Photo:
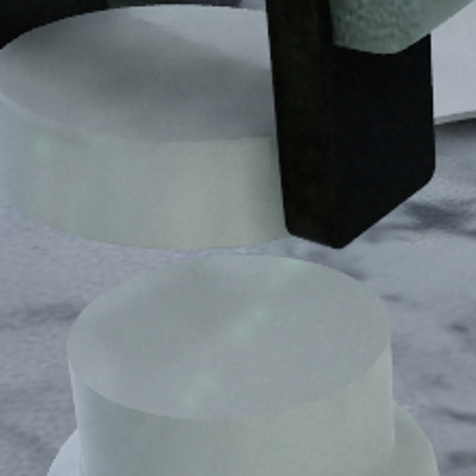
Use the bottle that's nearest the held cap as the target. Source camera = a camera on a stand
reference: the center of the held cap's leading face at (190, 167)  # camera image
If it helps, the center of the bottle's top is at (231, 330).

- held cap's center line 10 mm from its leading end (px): (187, 93)
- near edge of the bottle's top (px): (240, 418)
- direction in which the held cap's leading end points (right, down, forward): [-0.09, 0.88, 0.46]
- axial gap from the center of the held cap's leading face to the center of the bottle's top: 20.3 mm
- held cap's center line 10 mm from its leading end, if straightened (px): (183, 95)
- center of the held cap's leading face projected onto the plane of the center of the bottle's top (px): (203, 305)
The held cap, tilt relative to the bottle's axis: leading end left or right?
left
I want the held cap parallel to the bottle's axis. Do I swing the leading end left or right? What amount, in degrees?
3.3° right
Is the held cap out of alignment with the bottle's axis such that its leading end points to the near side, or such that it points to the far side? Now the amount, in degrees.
2.3° to the near side
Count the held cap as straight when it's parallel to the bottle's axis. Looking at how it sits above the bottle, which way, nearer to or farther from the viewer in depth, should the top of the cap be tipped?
Toward the viewer
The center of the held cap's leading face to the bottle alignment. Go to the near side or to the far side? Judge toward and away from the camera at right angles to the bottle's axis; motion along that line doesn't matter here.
near side
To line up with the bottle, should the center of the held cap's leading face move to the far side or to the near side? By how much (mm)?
6.8 mm to the near side
